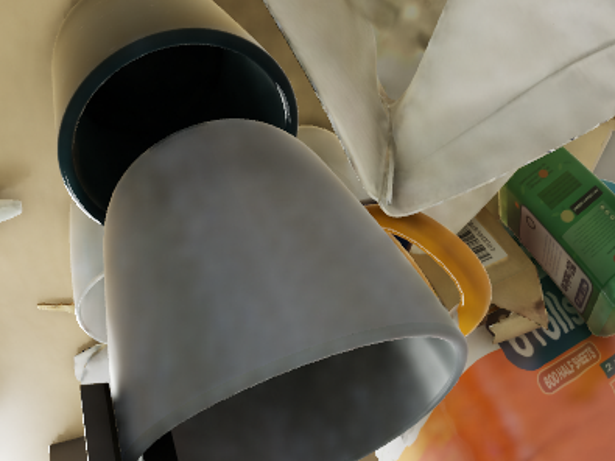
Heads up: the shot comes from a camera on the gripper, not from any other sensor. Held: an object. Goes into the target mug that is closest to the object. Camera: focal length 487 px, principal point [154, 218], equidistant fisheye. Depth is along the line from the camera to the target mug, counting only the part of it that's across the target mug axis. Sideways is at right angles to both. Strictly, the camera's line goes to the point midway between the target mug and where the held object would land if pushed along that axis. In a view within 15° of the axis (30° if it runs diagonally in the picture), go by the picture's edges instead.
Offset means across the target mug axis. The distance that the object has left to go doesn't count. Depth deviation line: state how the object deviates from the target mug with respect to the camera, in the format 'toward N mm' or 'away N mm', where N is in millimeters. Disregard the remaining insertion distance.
away 8 mm
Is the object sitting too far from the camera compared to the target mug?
Yes
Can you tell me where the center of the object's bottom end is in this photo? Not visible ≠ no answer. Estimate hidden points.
[215, 213]
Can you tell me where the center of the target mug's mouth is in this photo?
[184, 150]
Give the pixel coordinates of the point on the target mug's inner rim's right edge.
[287, 105]
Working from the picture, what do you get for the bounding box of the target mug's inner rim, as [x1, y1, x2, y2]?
[70, 44, 289, 233]
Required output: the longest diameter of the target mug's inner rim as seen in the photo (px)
224 px
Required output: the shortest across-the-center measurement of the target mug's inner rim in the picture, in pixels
182 px
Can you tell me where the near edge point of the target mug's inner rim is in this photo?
[140, 55]
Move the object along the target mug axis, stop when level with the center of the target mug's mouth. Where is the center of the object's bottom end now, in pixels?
[194, 164]
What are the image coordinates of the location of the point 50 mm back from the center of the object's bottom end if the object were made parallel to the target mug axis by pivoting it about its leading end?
[266, 330]
